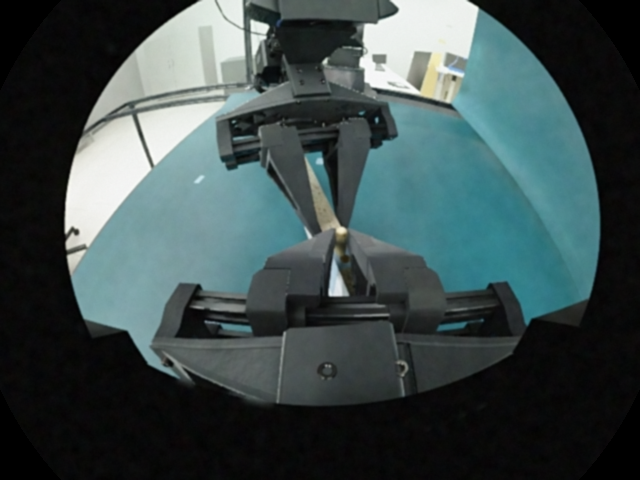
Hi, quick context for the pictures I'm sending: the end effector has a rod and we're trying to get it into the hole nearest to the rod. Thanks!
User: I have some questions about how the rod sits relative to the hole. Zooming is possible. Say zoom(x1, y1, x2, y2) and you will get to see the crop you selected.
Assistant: zoom(280, 190, 380, 290)
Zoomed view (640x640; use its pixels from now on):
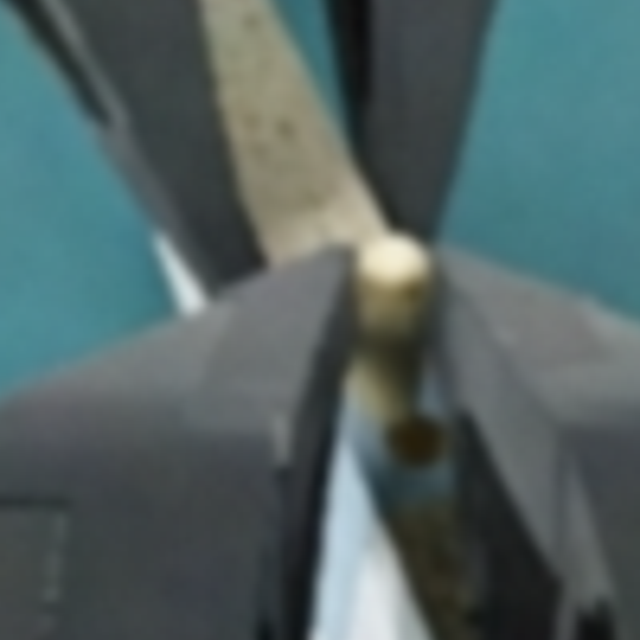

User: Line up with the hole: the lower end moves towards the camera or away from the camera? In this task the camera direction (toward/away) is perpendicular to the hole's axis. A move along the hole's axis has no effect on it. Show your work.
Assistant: Lower end at (387,402), hole at (416,439)
Gap along the axis ≈ 1.6 mm
Pushed straight in, it lands at (386,410)
Its miss has a component of 22.6 px away from the camera
Scale that way ≈ 6.77 px/mm
Offset = 22.6 / 6.77 = 3.3 mm
Final answer: towards

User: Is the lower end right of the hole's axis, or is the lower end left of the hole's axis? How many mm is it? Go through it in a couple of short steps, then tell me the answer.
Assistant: Lower end at (387,402), hole at (416,439)
Gap along the axis ≈ 1.6 mm
Pushed straight in, it lands at (386,410)
Its miss has a component of 34.7 px left
Scale that way ≈ 8.53 px/mm
Offset = 34.7 / 8.53 = 4.1 mm
Final answer: left, 4.1 mm

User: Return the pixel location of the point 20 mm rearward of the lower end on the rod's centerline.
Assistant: (392,291)

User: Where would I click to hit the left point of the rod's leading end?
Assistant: (354,398)

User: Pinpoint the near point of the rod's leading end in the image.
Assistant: (382,430)

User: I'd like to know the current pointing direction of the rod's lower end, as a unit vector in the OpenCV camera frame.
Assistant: [0.04, 0.64, 0.77]

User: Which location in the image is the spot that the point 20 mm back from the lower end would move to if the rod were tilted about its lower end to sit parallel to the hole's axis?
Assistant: (406,288)
